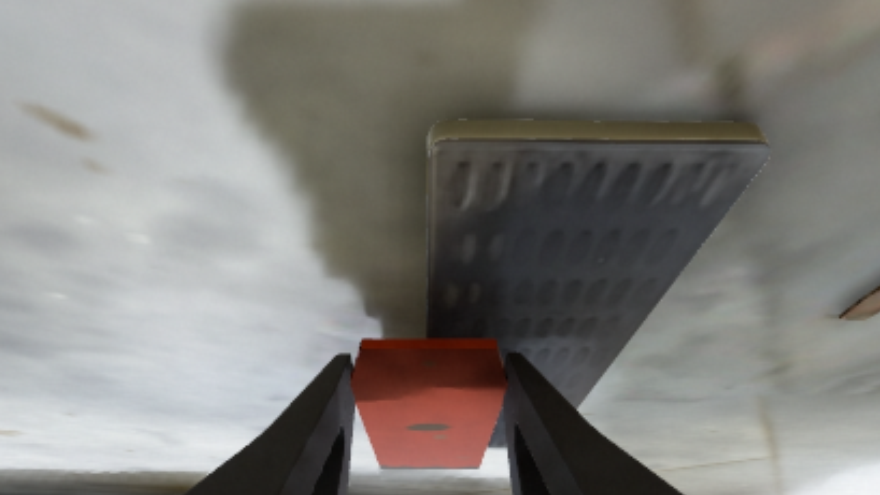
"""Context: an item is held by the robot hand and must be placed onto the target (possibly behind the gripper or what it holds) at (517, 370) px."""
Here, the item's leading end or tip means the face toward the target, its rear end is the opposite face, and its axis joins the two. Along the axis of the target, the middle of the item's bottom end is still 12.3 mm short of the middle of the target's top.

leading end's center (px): (429, 421)
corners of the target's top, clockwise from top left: (425, 139), (785, 142), (548, 448), (424, 449)
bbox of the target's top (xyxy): [424, 139, 785, 449]
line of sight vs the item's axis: 74°
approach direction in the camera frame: [-0.01, -0.81, 0.59]
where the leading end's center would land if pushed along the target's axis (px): (429, 377)
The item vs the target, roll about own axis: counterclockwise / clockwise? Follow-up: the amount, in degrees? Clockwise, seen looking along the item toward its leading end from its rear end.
counterclockwise, 1°
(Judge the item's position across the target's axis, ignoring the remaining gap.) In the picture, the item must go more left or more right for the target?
More right
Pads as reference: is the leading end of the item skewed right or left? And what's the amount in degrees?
Can't tell exactly from this view: probably between 9° left and 56° right. I'd look again from closer, or from another side.
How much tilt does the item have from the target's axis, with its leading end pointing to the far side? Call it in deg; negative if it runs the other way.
0
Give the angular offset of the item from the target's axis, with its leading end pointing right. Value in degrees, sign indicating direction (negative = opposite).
1
